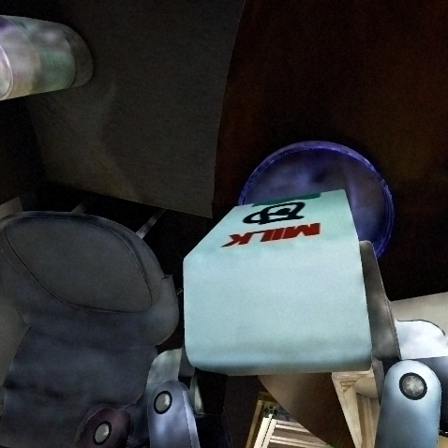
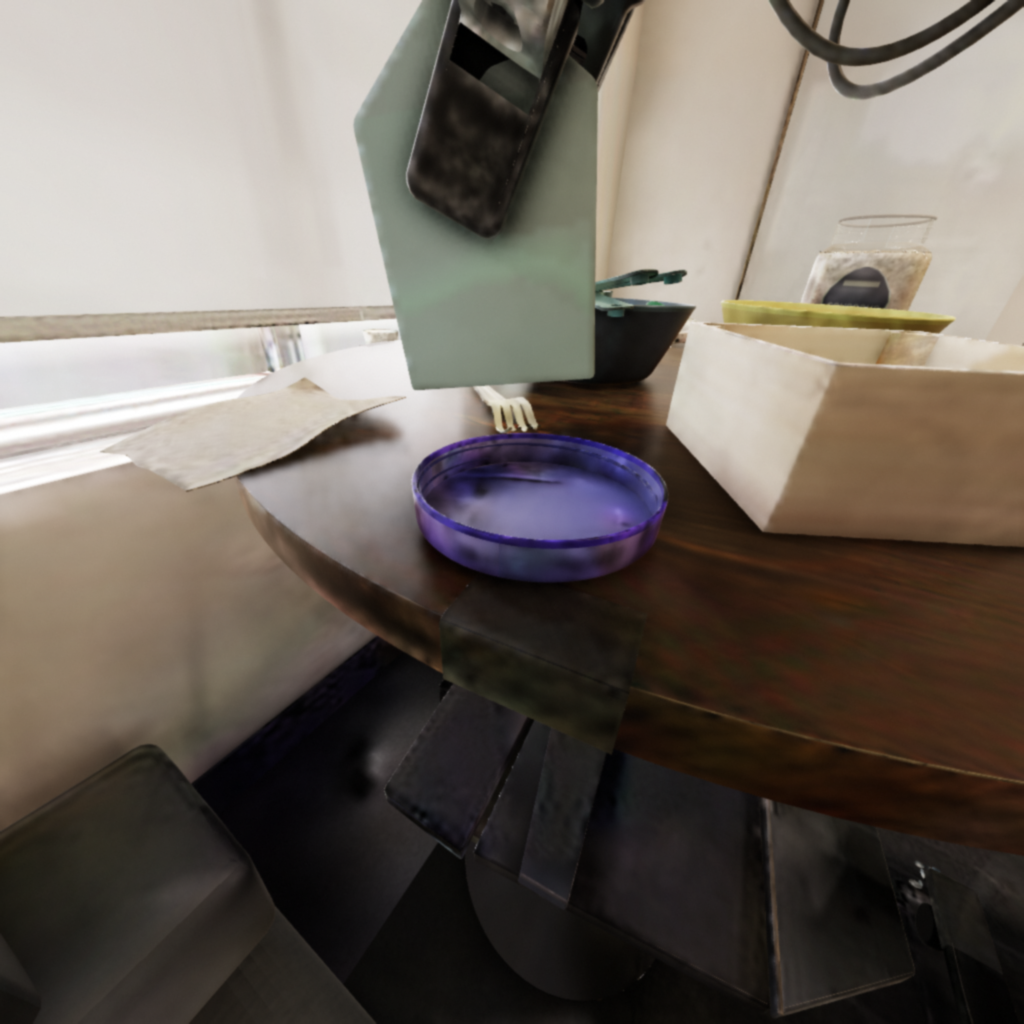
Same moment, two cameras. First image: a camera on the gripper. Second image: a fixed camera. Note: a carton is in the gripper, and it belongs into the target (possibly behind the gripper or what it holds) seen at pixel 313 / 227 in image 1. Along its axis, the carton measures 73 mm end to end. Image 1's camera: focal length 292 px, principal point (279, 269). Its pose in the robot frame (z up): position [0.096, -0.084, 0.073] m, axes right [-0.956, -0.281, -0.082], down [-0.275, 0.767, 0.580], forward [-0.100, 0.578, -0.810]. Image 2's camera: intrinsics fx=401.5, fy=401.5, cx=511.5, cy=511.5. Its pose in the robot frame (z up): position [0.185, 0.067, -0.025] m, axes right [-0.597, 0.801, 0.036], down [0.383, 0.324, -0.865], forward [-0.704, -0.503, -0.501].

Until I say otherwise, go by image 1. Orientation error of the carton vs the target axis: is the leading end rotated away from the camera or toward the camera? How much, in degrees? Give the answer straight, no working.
away, 7°
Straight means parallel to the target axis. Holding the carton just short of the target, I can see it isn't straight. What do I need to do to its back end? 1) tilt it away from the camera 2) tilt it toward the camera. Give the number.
1
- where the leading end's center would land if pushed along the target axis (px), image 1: (299, 213)
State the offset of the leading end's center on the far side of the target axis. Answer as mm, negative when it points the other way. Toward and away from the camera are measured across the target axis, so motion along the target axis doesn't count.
-9.1
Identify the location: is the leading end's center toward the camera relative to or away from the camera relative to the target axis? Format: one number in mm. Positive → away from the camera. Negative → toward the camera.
-9.1
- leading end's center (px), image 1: (297, 247)
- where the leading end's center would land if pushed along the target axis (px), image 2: (509, 478)
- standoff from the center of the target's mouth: 39.5 mm
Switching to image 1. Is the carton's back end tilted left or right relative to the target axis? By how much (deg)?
left, 2°
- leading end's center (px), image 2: (513, 367)
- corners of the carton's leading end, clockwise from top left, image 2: (412, 391), (459, 358), (591, 348), (595, 380)
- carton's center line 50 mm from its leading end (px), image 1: (287, 308)
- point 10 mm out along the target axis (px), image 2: (541, 449)
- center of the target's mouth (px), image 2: (539, 473)
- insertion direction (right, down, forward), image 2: [-0.04, 0.86, 0.50]
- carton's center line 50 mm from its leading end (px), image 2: (496, 166)
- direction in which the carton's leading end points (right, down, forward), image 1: [0.12, -0.48, 0.87]
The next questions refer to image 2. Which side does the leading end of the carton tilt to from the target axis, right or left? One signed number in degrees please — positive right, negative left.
7
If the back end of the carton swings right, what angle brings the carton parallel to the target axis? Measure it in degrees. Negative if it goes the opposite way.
7
